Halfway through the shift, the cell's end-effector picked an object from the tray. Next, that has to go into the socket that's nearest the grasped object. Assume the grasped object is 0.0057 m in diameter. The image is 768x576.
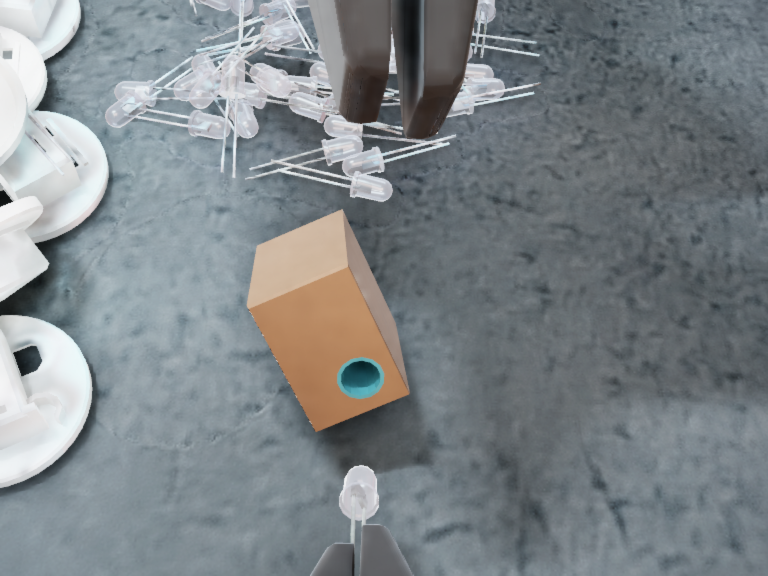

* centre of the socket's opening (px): (360, 378)
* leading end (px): (361, 474)
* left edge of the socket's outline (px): (340, 380)
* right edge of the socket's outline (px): (380, 376)
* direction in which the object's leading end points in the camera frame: [0.01, -0.25, 0.97]
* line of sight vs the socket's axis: 30 degrees
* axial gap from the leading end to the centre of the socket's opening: 12.4 mm
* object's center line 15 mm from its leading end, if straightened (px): (367, 540)
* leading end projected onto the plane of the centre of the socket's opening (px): (357, 430)

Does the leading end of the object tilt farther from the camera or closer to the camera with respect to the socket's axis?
farther

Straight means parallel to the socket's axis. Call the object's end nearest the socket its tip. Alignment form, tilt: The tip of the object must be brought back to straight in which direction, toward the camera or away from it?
The tip must be brought back 9° toward the camera.

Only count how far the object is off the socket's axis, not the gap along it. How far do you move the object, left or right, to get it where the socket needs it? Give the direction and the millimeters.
1.3 mm right

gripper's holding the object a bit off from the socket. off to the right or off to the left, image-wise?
to the left

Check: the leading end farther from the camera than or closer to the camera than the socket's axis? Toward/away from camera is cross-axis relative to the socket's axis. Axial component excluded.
farther

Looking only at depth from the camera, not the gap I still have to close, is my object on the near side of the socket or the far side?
It's on the far side.

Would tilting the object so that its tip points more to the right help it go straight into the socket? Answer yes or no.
no

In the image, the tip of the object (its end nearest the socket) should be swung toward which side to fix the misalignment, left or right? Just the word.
left
